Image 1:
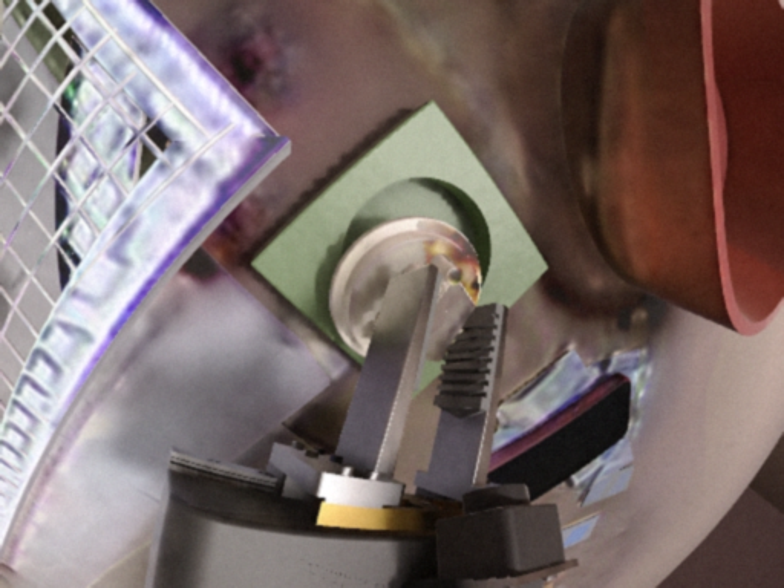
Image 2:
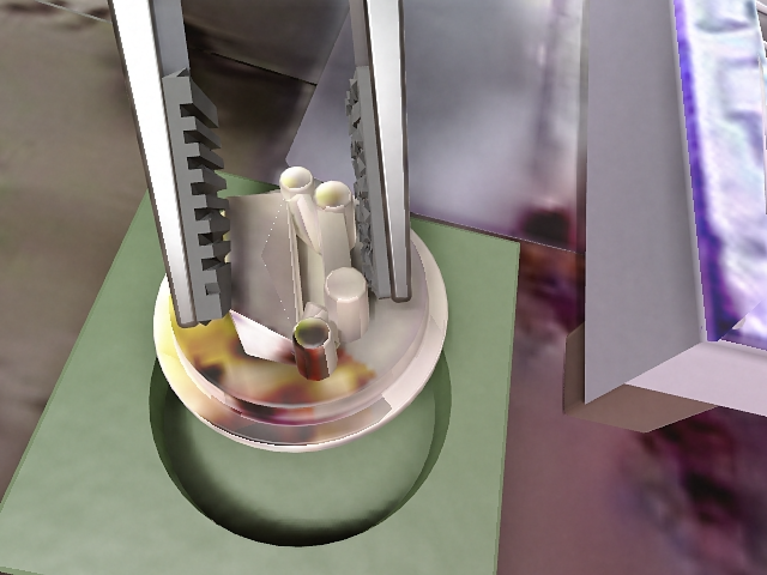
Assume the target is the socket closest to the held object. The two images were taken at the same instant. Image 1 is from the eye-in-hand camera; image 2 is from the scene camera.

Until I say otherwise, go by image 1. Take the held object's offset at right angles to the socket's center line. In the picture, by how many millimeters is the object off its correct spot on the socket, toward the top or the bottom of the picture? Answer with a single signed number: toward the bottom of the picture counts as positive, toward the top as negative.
+13.2 mm
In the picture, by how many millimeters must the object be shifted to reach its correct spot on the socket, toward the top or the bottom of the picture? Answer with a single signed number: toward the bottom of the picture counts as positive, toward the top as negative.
-13.2 mm
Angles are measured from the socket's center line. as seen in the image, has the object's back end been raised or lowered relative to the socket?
it's been lowered.
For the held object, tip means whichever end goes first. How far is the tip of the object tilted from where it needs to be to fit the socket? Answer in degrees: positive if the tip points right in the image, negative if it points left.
-3°
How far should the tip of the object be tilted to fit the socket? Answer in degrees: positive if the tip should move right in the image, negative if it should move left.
+3°
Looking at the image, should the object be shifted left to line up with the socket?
No
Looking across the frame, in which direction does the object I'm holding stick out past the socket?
To the left.
